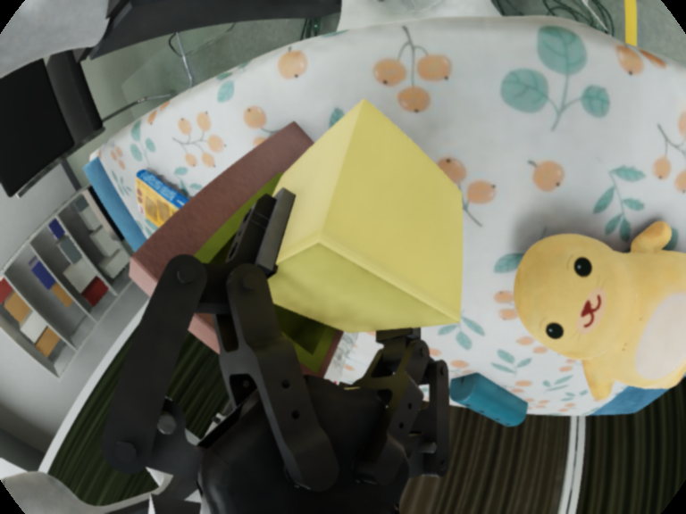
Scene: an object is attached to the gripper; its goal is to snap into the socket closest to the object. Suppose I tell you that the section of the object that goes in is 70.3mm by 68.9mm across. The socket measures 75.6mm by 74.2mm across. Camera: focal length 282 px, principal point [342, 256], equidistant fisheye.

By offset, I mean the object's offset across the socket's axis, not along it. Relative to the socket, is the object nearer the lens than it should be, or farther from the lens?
Farther
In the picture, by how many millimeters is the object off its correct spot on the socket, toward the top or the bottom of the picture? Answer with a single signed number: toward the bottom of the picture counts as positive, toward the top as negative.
-1.0 mm
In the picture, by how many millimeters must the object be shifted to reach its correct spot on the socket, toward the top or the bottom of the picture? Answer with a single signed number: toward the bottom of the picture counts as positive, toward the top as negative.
+1.0 mm
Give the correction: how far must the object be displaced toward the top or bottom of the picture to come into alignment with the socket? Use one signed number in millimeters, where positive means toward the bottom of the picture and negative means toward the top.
+1.0 mm
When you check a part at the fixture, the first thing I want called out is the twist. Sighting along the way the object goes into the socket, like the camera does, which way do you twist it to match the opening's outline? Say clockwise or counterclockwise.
clockwise
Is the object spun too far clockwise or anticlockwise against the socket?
anticlockwise
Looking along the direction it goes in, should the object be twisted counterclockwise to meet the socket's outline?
No.
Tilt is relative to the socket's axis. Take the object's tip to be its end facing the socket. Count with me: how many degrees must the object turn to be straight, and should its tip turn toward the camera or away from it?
6 degrees, toward the camera.
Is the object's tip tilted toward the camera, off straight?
No.
